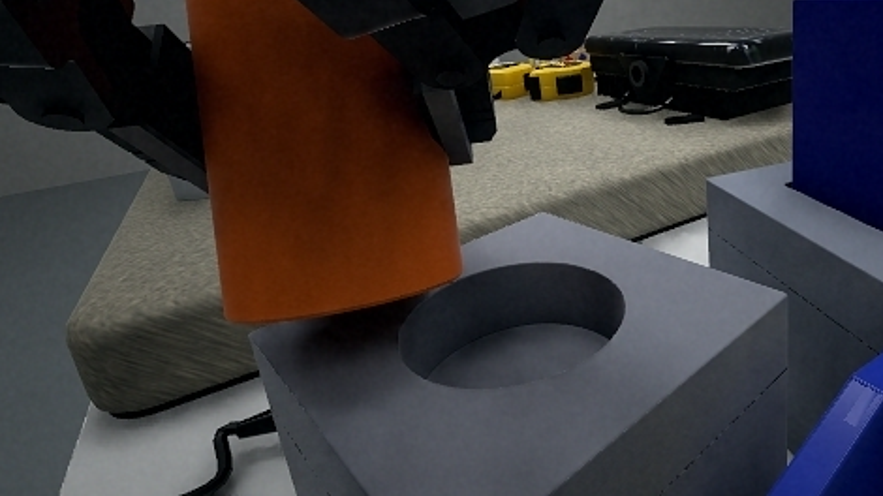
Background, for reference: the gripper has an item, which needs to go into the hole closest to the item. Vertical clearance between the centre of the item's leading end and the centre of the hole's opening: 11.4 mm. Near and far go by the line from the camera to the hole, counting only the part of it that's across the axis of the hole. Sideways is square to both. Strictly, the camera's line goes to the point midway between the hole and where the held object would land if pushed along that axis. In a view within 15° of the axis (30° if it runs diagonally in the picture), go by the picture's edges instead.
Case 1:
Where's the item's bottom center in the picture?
x=353, y=292
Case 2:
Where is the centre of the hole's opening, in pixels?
x=513, y=313
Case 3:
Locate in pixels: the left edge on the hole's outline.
x=397, y=344
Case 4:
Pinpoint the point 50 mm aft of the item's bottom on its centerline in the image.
x=325, y=71
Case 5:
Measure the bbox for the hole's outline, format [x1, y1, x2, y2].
[398, 262, 624, 387]
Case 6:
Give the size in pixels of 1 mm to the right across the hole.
4.3
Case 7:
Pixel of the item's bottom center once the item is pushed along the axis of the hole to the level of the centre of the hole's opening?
x=364, y=336
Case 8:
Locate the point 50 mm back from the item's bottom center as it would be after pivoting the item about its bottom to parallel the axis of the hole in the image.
x=300, y=69
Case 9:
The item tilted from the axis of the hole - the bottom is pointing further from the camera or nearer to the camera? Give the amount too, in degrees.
nearer, 17.4°
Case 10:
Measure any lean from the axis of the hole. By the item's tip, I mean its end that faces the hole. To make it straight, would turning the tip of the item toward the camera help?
No
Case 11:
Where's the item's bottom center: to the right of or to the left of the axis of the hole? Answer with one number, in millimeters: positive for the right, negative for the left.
-33.5
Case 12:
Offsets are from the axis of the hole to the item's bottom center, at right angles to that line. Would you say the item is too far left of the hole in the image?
Yes
